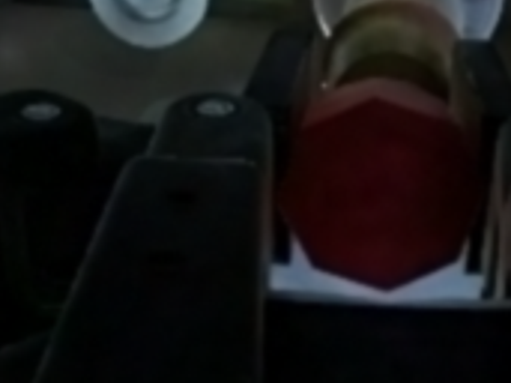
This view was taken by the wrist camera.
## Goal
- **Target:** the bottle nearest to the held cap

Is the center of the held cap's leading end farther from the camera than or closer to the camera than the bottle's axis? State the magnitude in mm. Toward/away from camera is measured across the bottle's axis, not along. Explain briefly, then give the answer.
Leading end at x=380, y=164, bottle at x=389, y=107
Gap along the axis ≈ 20.7 mm
Pushed straight on, it lands at x=388, y=110
Its miss has a component of 2.9 px farther from the camera
Scale that way ≈ 6.0 px/mm
Offset = 2.9 / 6.0 = 0.5 mm
Answer: 0.5 mm farther

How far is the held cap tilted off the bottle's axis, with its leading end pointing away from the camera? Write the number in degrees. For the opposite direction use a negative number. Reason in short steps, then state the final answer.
Leading end at x=380, y=164
10 mm back along its center line: x=381, y=186
If it were straight, that would be at x=374, y=198
The difference has a component of 11.8 px closer to the camera
At about 7.28 px/mm, that's 11.8 / 7.28 = 1.6 mm
Its tail end leans asin(1.6 / 10) = 9° that way, so its leading end points farther from the camera
Answer: +9
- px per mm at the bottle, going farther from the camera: 6.0
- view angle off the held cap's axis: 16 degrees
